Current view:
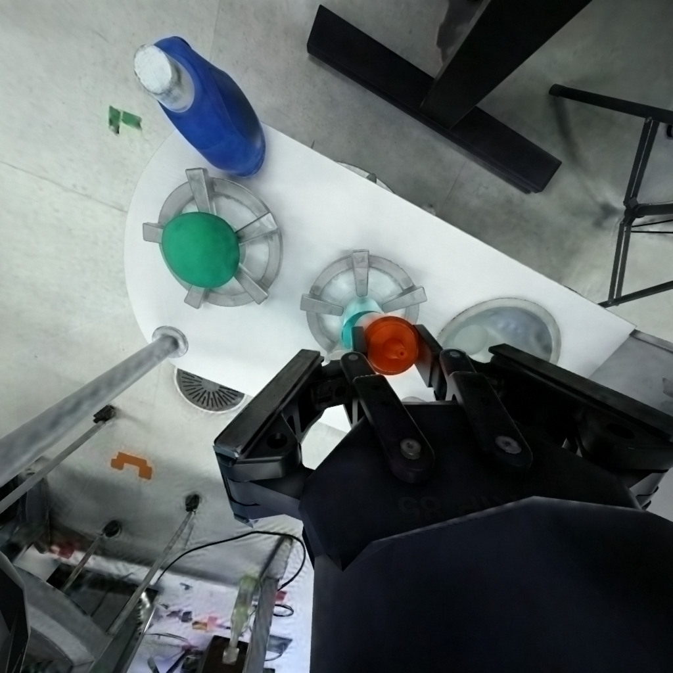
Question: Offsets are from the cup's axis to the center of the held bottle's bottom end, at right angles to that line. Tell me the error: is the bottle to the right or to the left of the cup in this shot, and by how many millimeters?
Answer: To the right, 5.5 millimeters
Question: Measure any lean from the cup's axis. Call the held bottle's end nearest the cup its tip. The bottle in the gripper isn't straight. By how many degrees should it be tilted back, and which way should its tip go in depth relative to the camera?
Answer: 13°, tip toward the camera
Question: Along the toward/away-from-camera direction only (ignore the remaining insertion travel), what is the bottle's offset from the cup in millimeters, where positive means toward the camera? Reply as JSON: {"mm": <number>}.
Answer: {"mm": 4.8}
